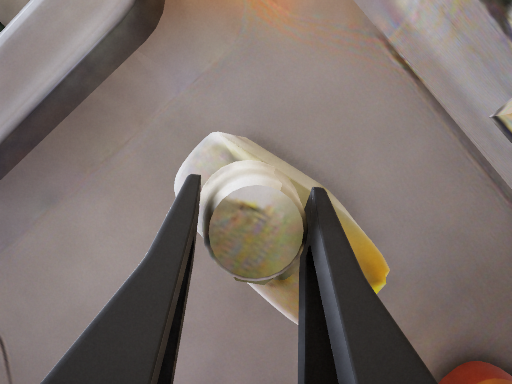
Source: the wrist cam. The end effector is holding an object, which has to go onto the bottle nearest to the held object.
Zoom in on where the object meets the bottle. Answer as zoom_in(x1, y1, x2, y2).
zoom_in(120, 40, 410, 330)
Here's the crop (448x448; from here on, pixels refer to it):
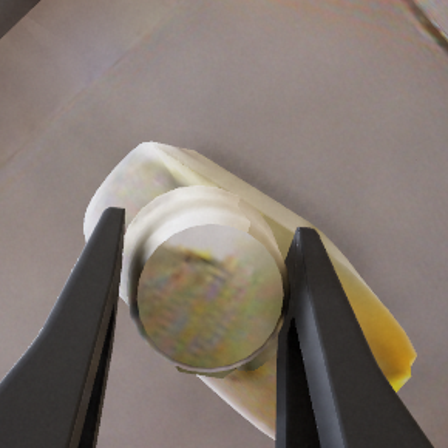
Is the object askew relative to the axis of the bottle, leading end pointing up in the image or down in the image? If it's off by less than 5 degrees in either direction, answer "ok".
ok
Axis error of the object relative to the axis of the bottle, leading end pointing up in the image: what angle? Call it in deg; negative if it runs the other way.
4
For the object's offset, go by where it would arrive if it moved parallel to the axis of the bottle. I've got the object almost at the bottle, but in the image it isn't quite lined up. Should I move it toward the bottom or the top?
bottom
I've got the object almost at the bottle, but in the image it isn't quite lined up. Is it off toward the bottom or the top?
top
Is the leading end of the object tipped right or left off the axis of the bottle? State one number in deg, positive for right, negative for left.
-10
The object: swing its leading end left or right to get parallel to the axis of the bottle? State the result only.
right
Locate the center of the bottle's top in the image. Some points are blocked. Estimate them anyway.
(208, 323)
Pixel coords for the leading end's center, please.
(198, 264)
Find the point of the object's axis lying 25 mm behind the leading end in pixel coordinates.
(209, 294)
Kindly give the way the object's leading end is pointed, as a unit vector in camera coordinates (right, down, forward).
[-0.09, -0.15, 0.98]
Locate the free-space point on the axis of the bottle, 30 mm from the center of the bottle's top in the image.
(193, 356)
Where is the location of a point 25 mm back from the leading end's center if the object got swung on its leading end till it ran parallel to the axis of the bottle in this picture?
(182, 283)
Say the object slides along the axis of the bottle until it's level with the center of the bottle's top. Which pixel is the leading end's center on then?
(207, 253)
